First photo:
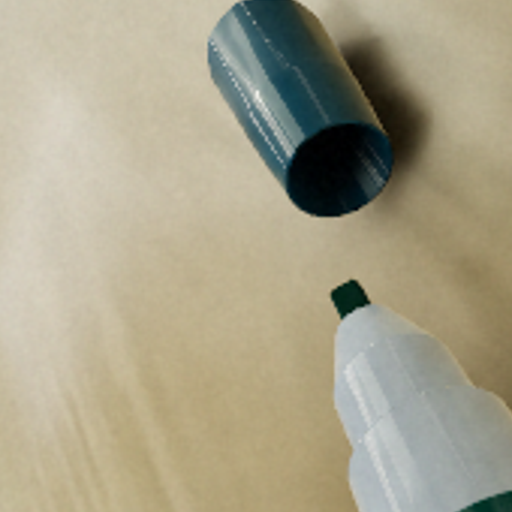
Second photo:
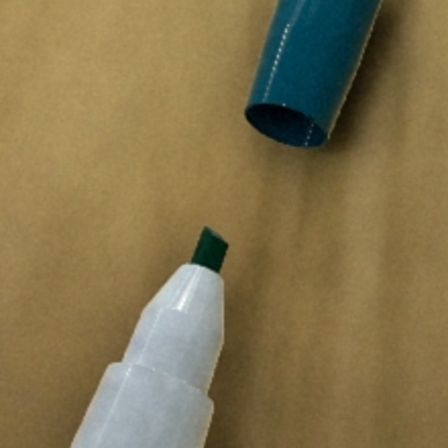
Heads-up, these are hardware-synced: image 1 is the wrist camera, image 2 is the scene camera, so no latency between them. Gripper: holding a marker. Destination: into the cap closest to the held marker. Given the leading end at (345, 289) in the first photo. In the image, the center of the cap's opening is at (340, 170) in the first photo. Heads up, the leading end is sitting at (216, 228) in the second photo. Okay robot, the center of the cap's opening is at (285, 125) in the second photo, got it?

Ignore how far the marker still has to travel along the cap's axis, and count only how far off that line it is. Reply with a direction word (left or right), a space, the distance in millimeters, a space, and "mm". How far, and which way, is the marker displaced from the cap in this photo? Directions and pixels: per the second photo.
left 4.6 mm
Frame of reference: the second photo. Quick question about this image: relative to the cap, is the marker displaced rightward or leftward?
It's displaced leftward.
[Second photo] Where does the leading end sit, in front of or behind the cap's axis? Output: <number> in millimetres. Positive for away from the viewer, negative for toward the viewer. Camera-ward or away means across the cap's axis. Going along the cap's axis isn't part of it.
-4.6
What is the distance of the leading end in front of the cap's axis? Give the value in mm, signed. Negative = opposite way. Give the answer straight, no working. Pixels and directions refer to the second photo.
4.6
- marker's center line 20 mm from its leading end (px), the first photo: (415, 420)
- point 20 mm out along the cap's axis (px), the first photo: (399, 267)
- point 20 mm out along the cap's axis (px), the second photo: (245, 241)
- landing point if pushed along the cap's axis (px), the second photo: (261, 103)
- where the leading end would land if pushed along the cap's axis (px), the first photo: (288, 182)
